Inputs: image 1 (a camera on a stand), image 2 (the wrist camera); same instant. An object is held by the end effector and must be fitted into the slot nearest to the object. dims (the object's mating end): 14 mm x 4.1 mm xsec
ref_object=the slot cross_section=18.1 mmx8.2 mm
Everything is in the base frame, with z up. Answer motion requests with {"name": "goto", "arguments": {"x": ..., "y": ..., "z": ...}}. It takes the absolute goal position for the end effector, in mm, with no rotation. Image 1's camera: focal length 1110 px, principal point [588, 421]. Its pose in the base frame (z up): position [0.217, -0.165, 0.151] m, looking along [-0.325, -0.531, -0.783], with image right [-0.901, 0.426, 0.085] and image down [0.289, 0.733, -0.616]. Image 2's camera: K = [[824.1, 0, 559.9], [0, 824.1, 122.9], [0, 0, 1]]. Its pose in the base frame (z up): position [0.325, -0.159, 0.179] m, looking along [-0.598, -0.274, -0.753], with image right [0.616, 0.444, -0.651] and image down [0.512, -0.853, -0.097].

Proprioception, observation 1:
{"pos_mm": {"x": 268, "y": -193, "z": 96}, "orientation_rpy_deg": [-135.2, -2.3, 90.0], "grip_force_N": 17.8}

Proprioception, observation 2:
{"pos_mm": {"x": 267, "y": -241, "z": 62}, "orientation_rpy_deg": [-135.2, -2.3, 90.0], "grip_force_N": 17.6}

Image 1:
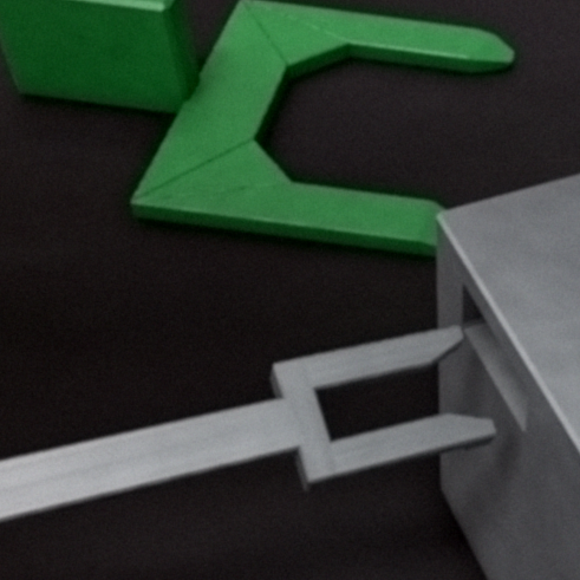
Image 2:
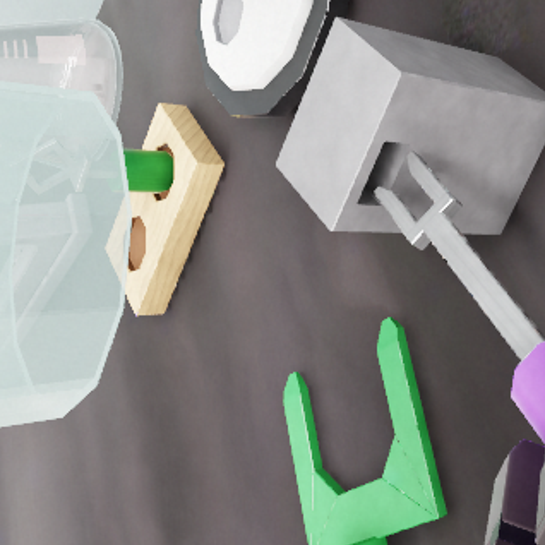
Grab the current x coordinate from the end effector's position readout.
267

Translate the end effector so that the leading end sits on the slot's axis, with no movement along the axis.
{"name": "goto", "arguments": {"x": 267, "y": -243, "z": 63}}
